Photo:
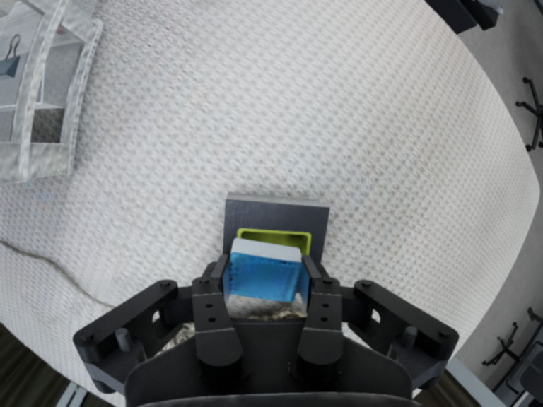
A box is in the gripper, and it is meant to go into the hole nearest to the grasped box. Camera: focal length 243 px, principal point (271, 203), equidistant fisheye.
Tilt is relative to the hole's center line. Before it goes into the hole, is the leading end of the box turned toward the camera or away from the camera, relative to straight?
toward
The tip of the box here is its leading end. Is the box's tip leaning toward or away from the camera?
It's leaning toward the camera.
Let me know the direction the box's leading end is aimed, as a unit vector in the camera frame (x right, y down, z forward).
[-0.03, -0.35, 0.94]
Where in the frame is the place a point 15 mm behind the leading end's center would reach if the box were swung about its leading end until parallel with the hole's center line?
(266, 272)
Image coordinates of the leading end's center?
(264, 262)
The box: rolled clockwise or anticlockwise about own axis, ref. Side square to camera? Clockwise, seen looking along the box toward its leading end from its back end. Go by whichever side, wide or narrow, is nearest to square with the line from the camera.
clockwise
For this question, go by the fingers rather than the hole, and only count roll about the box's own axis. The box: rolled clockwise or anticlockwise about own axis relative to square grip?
clockwise
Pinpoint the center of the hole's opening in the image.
(273, 256)
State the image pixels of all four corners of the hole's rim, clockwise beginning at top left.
(241, 230), (309, 234), (302, 279), (238, 277)
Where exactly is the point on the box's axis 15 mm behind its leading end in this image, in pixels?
(264, 275)
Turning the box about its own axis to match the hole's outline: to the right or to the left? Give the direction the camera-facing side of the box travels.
left
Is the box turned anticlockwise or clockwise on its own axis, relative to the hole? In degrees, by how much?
clockwise, 5°
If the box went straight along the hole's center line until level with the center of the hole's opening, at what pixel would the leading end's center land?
(263, 258)
